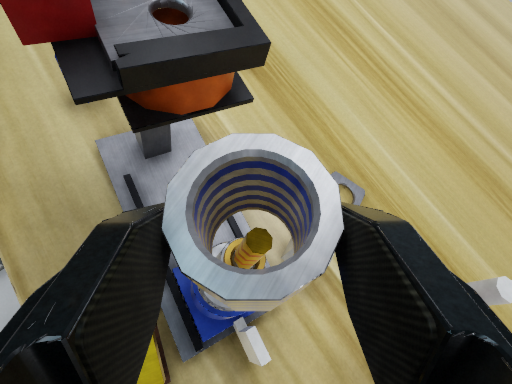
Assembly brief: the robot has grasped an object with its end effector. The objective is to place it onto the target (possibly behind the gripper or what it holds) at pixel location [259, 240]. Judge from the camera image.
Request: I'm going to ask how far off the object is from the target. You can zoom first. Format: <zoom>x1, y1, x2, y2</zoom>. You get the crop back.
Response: <zoom>180, 170, 380, 370</zoom>
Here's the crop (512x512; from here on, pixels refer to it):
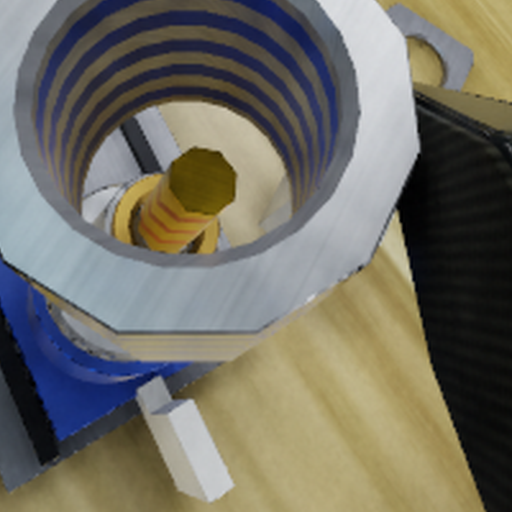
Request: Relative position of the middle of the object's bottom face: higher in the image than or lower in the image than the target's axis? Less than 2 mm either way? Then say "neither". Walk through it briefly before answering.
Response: Leading end at [186, 200], target at [203, 180]
Gap along the axis ≈ 6.7 mm
Pushed straight on, it lands at [177, 211]
Its miss has a component of 31.9 px toward the bottom of the picture
Scale that way ≈ 5.98 px/mm
Offset = 31.9 / 5.98 = 5.3 mm
Final answer: lower
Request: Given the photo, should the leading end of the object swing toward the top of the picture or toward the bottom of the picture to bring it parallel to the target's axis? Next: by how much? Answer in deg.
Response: 1° down
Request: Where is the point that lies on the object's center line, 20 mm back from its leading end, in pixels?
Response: [187, 162]
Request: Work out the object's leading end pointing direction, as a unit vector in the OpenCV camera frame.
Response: [-0.01, 0.42, 0.91]
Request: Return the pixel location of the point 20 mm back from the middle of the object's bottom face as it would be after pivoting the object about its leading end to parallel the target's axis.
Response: [220, 161]
